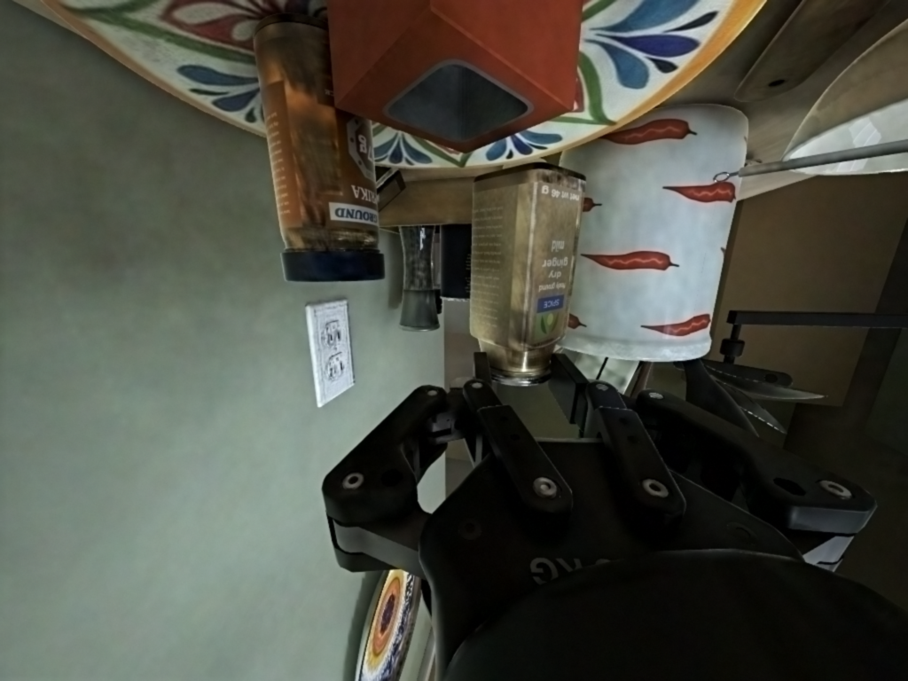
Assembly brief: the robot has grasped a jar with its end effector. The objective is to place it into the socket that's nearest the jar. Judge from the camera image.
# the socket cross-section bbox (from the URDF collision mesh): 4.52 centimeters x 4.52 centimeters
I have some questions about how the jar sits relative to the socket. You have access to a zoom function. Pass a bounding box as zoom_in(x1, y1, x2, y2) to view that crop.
zoom_in(240, 0, 780, 540)
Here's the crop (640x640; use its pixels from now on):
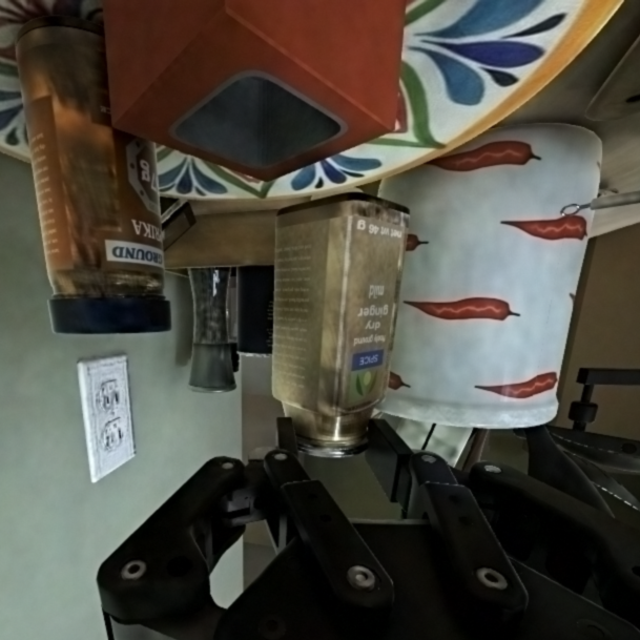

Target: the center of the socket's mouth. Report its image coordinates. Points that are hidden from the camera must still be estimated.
(257, 131)

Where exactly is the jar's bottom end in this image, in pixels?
(342, 208)

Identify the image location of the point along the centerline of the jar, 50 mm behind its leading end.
(332, 330)

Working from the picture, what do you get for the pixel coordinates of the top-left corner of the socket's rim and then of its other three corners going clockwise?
(167, 133), (251, 67), (349, 129), (260, 169)

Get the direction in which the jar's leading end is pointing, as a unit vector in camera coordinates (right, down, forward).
[0.01, -0.95, -0.30]

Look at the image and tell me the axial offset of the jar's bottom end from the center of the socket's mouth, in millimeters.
19.0 mm

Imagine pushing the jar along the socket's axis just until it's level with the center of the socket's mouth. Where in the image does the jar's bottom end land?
(345, 156)

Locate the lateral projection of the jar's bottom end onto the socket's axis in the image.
(256, 192)

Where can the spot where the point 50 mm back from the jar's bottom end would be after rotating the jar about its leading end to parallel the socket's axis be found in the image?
(335, 331)

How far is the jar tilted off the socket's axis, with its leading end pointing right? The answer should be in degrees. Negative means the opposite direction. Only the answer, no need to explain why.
+1

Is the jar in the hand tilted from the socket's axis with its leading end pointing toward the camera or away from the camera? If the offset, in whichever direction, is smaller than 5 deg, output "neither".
neither

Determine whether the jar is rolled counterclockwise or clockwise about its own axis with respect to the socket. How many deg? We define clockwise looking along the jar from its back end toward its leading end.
Counterclockwise, 1 deg

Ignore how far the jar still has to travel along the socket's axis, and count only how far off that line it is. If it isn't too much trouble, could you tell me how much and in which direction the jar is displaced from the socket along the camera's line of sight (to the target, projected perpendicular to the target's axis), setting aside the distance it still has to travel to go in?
23.3 mm away from the camera

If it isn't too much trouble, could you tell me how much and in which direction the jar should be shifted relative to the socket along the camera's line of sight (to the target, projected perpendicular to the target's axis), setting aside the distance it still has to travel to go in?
23.3 mm toward the camera

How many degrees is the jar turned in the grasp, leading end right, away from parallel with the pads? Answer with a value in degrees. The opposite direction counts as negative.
0
